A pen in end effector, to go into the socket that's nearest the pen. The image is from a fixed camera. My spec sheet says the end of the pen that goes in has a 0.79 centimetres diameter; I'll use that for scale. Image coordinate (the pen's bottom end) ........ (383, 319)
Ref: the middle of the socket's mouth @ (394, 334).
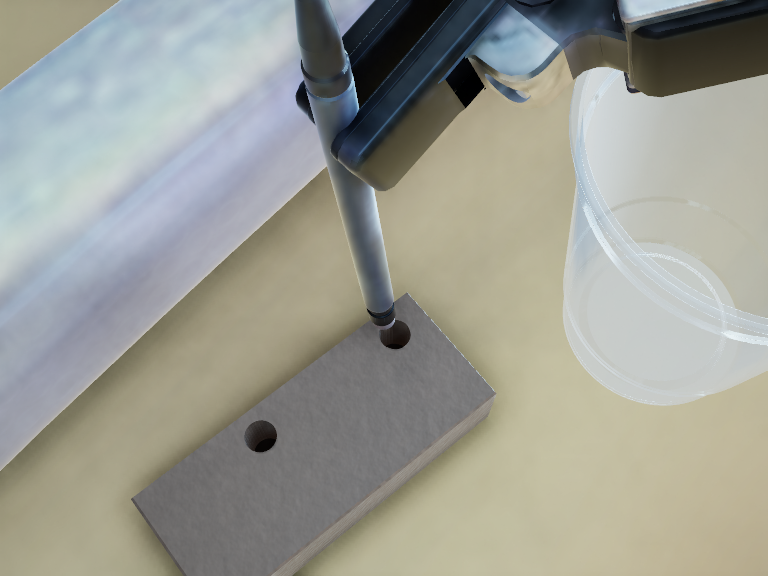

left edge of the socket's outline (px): (378, 334)
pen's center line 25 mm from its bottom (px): (376, 288)
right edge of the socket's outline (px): (410, 334)
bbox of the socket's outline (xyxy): [378, 319, 410, 349]
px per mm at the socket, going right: 3.5
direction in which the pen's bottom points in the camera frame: [0.07, 0.35, 0.93]
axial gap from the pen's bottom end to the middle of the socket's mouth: 0.0085 m
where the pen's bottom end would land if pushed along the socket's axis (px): (383, 330)
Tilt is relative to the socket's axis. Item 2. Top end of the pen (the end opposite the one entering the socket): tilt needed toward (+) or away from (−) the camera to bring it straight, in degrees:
-2°
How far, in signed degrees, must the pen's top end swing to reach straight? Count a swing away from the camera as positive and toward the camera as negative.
+2°
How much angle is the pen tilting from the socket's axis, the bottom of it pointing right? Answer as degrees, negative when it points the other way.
4
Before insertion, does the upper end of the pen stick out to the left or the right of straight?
left
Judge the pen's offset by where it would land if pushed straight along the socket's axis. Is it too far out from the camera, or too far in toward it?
Too far out from the camera, 1.3 mm.
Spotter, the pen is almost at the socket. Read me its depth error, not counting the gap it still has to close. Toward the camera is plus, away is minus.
-1.3 mm
